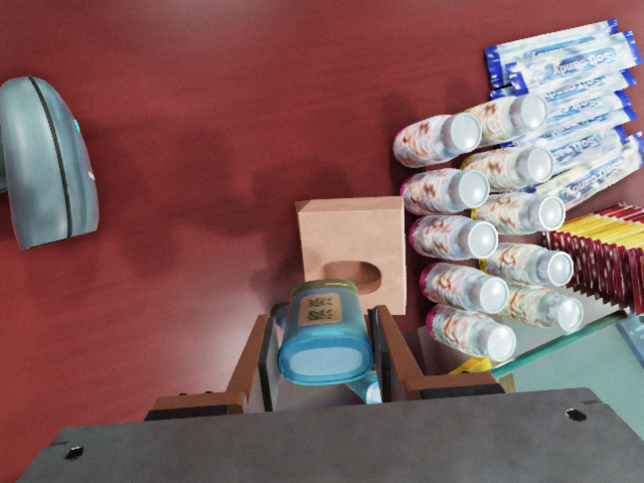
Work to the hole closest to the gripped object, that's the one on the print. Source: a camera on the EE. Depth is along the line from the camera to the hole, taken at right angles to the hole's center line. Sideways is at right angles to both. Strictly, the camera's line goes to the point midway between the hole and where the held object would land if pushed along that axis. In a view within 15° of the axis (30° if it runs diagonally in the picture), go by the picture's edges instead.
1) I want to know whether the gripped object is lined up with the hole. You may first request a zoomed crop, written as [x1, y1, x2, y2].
[210, 210, 390, 390]
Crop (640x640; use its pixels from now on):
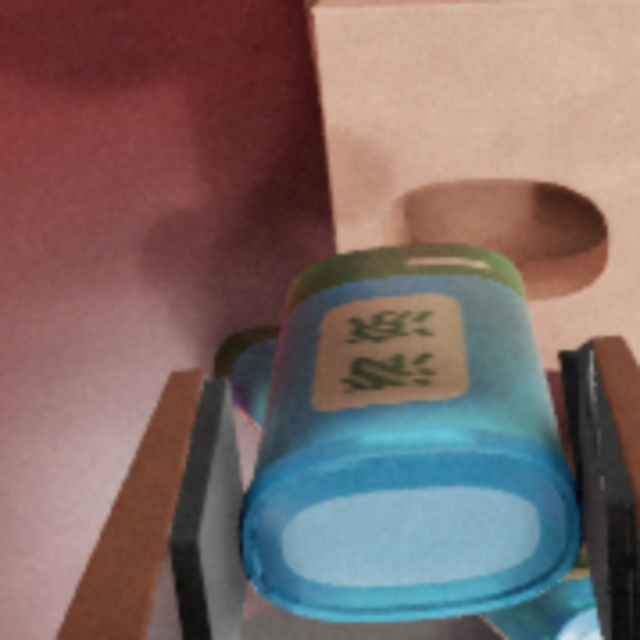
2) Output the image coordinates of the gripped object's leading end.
(406, 306)
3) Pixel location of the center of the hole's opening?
(493, 241)
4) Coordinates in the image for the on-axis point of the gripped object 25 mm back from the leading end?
(407, 364)
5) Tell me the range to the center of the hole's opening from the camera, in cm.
29.2 cm
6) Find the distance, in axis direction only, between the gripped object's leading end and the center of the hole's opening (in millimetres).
38 mm
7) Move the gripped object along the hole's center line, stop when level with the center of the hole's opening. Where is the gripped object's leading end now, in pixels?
(445, 221)
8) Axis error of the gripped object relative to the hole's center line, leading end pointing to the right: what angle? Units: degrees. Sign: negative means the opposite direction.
-9
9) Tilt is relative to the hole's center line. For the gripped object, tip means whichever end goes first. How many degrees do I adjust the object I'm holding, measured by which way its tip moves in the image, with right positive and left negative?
9°
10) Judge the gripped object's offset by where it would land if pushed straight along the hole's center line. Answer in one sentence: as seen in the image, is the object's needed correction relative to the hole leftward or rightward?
Its needed correction is rightward.
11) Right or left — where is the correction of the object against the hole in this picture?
Right
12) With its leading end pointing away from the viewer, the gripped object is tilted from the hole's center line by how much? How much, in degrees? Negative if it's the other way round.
8
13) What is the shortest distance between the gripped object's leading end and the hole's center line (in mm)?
10 mm
